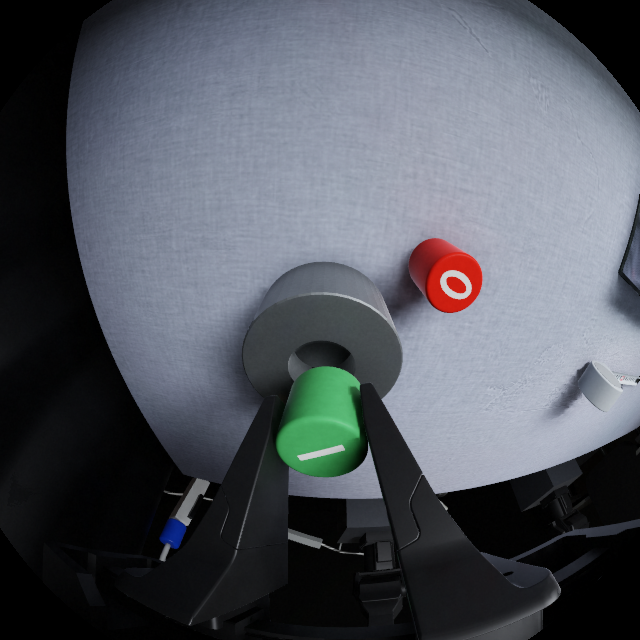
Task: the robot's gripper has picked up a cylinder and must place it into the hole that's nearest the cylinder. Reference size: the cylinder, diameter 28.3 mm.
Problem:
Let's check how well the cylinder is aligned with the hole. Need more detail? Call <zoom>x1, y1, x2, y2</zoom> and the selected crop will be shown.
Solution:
<zoom>220, 270, 430, 480</zoom>
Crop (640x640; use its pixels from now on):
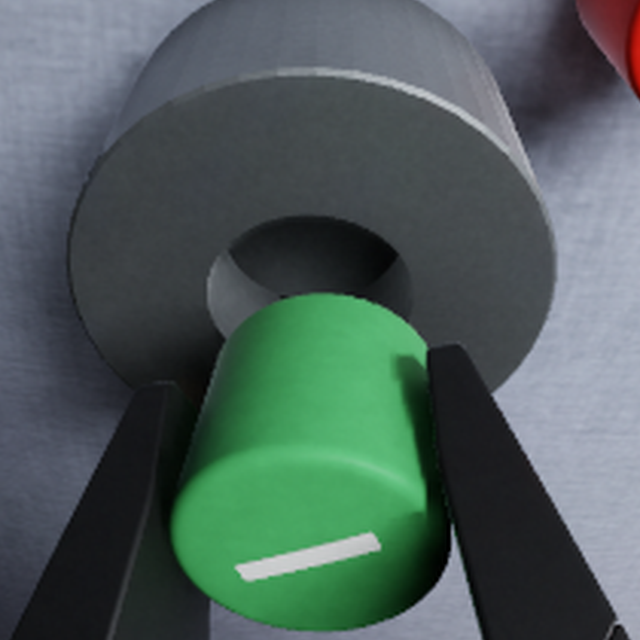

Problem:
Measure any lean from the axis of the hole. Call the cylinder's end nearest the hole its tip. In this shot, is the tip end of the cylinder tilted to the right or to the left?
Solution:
It's tilted to the right.

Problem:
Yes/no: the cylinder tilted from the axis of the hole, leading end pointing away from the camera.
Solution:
Yes

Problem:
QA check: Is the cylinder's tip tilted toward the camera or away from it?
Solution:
The tip is tilted 9.1° away from the camera.

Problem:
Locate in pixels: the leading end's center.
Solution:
(326, 384)

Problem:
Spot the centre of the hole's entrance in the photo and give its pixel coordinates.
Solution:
(310, 300)

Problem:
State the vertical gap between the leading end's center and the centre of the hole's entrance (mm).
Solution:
15.9

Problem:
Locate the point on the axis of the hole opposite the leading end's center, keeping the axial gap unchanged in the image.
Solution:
(306, 380)

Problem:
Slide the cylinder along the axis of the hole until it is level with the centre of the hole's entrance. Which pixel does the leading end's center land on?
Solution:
(328, 304)
